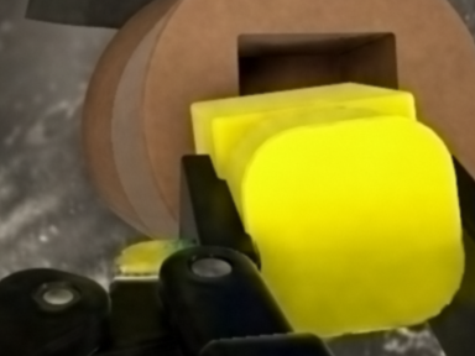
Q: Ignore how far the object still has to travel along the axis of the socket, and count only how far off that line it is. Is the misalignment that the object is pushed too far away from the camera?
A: No

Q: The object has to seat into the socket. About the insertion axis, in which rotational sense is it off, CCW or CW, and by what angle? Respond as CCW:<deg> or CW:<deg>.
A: CCW:6.3

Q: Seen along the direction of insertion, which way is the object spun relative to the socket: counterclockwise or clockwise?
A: It's spun counterclockwise.

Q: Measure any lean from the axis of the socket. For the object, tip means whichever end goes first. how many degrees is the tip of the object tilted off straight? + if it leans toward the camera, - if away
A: -7.5°

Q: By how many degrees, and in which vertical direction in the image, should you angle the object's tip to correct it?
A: 7.5° down

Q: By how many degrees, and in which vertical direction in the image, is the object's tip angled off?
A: 7.5° up

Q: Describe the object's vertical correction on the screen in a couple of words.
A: Move it up

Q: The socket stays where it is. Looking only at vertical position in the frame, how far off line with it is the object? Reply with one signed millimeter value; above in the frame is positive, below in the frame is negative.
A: -10 mm

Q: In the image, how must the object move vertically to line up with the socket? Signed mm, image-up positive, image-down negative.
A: +10 mm

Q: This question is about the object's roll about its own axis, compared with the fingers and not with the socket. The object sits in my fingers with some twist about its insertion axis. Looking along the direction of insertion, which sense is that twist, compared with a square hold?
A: Counterclockwise

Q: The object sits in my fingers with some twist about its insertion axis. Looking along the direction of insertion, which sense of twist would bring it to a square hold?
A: Clockwise

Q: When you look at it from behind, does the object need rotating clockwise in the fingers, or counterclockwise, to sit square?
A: clockwise
